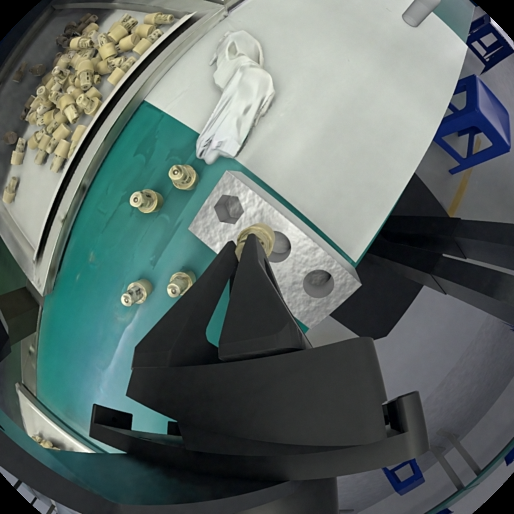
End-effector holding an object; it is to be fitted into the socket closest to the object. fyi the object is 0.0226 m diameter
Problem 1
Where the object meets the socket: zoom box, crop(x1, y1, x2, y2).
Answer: crop(210, 180, 310, 280)
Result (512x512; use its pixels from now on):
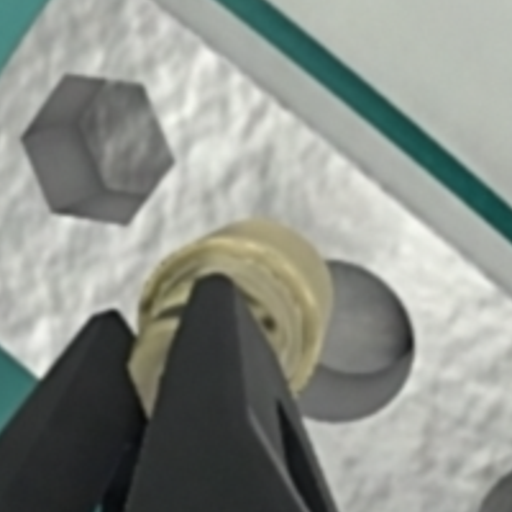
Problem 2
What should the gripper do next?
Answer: Move the object 8.1 mm right and 9.5 mm toward the bottom of the picture. Then slide it straight in.
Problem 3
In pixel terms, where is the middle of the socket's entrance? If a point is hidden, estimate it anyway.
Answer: (330,342)
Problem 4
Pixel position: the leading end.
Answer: (259,291)
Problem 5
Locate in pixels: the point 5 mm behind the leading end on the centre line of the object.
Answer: (252,300)
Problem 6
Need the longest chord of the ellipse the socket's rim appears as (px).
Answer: 172 px
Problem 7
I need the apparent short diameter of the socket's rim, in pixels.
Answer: 159 px
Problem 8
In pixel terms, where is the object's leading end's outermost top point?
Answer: (260,217)
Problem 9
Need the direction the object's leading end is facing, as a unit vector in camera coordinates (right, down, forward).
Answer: [0.22, -0.33, 0.92]
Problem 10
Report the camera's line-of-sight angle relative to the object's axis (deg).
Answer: 19 degrees
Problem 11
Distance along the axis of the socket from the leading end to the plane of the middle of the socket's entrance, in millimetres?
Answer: 10.0 mm
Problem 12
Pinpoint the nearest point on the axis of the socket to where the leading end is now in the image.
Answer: (318,363)
